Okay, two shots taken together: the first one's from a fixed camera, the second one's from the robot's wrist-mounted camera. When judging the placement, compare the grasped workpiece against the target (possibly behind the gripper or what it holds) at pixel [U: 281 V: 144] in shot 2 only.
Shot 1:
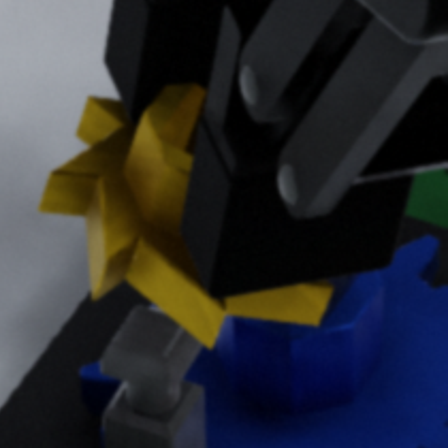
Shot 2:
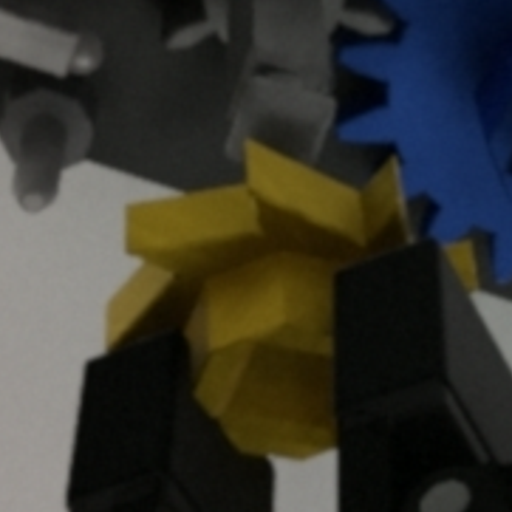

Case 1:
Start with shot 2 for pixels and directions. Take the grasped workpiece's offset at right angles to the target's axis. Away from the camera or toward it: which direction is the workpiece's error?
Away from the camera.
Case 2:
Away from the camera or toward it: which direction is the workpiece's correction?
Toward the camera.
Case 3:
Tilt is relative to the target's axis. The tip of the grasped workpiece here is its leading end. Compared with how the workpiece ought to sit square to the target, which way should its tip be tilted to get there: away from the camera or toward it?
Away from the camera
